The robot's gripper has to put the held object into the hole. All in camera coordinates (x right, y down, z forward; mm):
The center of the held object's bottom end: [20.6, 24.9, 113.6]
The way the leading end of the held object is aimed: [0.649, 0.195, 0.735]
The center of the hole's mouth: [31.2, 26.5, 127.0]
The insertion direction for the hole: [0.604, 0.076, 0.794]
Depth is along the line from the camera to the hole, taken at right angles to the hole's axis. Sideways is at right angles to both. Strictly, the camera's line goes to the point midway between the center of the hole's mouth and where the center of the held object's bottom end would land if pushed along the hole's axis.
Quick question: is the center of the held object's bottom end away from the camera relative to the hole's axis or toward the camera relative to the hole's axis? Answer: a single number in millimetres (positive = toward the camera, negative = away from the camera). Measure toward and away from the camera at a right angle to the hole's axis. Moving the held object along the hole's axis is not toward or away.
-0.2
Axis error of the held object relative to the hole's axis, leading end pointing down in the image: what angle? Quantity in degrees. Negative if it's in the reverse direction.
8
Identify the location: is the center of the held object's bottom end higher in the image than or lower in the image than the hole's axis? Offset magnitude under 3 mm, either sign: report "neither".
neither
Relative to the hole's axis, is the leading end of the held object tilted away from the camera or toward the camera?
Toward
